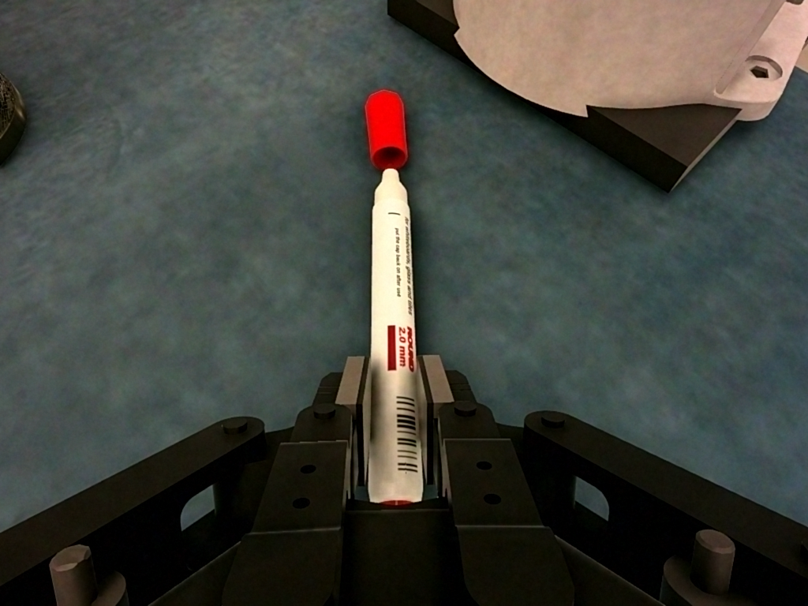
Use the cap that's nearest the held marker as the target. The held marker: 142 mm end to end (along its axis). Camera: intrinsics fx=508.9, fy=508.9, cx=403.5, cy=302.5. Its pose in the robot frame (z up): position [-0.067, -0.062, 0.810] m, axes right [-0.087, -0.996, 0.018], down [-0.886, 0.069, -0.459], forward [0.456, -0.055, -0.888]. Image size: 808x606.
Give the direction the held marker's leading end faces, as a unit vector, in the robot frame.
[0.99, -0.06, -0.09]

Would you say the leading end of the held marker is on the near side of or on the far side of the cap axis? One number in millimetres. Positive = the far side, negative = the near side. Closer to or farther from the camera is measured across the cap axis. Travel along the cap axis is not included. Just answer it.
-0.2

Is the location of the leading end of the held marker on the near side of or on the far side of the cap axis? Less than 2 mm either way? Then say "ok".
ok

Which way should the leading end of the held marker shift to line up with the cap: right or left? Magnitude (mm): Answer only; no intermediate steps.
0.2 mm left

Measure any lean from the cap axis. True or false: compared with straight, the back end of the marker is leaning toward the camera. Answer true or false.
true

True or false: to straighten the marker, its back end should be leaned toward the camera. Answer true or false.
false

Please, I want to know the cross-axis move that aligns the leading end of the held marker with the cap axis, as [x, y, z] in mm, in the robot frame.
[0.0, 0.2, -0.2]

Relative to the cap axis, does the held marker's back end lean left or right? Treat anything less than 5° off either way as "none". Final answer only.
none

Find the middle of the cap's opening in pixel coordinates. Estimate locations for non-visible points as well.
[389, 158]

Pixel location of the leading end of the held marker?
[390, 164]

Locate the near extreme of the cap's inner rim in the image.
[388, 146]

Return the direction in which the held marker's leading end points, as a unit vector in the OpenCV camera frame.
[-0.03, -0.84, 0.54]

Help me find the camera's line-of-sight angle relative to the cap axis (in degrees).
47

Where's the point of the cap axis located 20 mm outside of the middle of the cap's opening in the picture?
[392, 195]

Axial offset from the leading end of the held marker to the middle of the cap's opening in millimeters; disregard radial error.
3.5 mm

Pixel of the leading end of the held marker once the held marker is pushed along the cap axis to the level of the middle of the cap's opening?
[389, 158]

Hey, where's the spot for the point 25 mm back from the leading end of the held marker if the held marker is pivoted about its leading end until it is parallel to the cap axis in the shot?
[395, 212]
